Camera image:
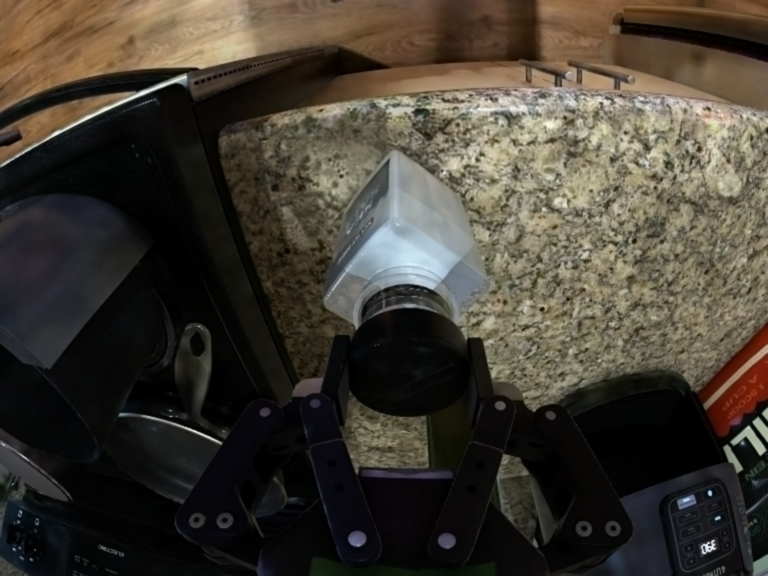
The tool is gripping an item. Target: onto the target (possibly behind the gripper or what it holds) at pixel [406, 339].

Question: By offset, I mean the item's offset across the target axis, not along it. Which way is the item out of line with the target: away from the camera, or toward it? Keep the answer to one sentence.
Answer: It is out of line toward the camera.
